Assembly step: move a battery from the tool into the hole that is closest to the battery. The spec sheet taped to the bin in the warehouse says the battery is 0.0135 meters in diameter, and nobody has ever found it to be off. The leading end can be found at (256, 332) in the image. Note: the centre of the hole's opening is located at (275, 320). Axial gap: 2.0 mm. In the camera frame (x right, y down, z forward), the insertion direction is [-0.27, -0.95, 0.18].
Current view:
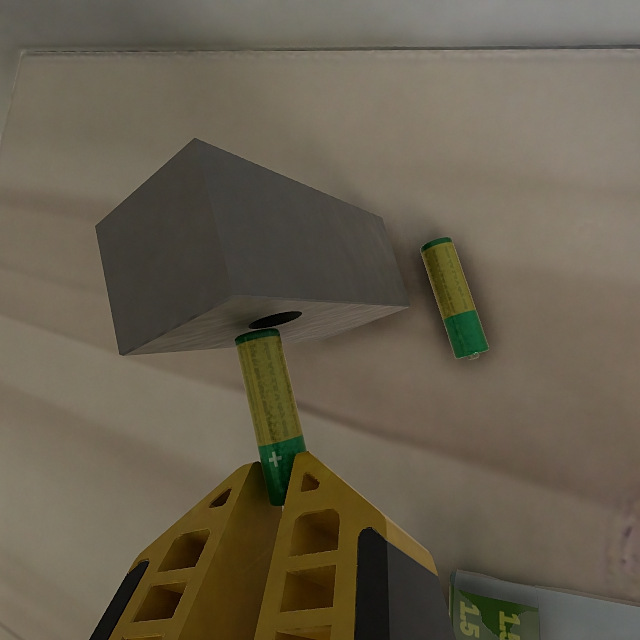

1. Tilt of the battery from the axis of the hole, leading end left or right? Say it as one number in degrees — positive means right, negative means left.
1
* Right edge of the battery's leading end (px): (278, 327)
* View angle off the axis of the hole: 78 deg
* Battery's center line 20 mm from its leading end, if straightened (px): (272, 397)
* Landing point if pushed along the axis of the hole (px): (254, 325)
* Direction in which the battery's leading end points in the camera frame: [-0.24, -0.96, 0.16]
